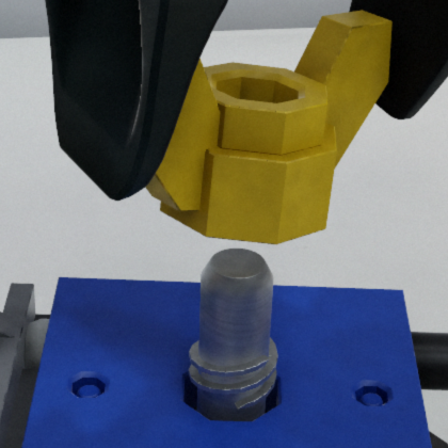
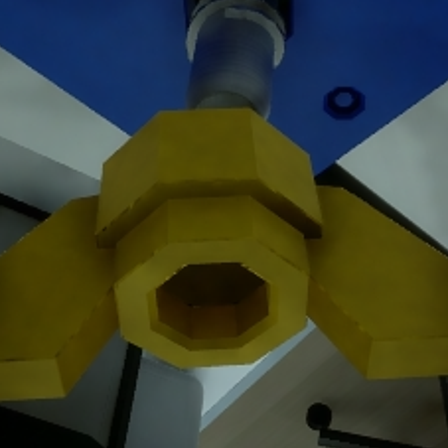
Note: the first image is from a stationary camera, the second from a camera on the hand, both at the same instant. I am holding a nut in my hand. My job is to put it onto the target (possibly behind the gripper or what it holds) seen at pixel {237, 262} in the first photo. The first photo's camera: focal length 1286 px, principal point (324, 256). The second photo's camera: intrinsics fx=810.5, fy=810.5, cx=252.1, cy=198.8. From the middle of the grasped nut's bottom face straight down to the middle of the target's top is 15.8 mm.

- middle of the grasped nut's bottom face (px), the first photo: (244, 208)
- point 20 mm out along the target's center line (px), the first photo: (241, 182)
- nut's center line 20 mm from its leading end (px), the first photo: (254, 118)
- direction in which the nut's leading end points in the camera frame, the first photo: [-0.13, 0.90, 0.43]
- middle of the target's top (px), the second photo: (225, 118)
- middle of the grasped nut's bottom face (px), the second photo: (207, 189)
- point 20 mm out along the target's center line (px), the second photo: (215, 193)
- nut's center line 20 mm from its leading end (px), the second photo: (212, 273)
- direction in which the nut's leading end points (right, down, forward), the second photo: [-0.07, -0.66, 0.75]
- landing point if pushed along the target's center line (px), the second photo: (216, 131)
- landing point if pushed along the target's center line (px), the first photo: (241, 271)

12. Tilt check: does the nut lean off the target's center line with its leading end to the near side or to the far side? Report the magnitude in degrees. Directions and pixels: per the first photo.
7° to the near side

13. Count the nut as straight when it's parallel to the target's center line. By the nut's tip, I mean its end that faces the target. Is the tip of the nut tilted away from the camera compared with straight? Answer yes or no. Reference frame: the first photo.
no

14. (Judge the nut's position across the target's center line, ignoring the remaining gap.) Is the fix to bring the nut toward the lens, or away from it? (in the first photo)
Away from the lens, 3.5 mm.

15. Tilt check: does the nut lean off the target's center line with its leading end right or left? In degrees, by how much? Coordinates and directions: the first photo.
3° left

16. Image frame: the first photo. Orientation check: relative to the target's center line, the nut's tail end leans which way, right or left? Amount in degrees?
3° right

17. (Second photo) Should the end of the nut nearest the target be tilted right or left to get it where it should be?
right

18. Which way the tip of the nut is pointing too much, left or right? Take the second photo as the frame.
It points too much to the left.

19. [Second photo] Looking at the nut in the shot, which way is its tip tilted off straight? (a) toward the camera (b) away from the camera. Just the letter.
b

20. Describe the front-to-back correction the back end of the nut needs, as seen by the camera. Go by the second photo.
Leaning away from the camera
